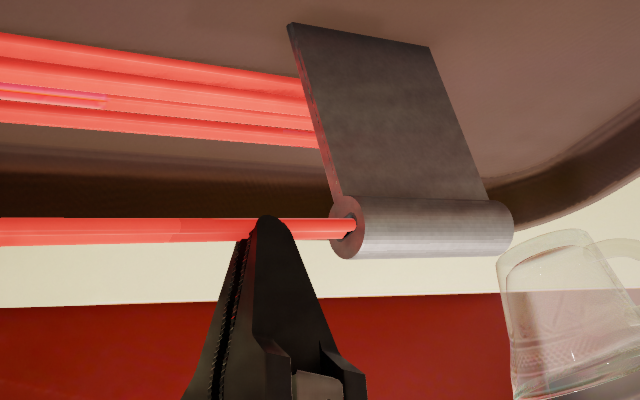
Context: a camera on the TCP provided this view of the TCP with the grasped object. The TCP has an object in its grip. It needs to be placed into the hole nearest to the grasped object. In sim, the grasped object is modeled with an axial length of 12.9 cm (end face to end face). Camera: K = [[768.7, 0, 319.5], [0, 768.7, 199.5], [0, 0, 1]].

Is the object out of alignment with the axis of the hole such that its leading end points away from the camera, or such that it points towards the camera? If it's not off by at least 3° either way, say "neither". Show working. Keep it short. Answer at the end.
If it were straight, the object would be seen about 54° from end-on
It's seen about 46° from end-on
Its rear end leans 54 - 46 = 8° towards the camera, so its leading end points away from the camera
Answer: away
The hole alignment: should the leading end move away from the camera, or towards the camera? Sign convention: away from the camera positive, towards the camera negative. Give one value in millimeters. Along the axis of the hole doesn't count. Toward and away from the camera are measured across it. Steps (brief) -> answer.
Leading end at (346, 228), hole at (345, 227)
Gap along the axis ≈ 3.0 mm
Pushed straight in, it lands at (357, 228)
Its miss has a component of 11.8 px towards the camera
Scale that way ≈ 2.72 px/mm
Offset = 11.8 / 2.72 = 4.3 mm
Answer: 4.3
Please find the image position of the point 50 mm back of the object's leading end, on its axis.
(136, 230)
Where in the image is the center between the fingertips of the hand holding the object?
(263, 212)
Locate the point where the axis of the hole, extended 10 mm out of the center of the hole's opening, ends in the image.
(307, 227)
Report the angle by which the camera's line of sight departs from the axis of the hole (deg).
54°
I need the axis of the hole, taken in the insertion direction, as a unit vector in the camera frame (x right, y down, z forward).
[0.83, 0.03, 0.56]
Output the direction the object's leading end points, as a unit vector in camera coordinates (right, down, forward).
[0.74, 0.02, 0.67]
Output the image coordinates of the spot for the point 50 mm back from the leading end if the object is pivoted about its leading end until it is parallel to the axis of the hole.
(119, 227)
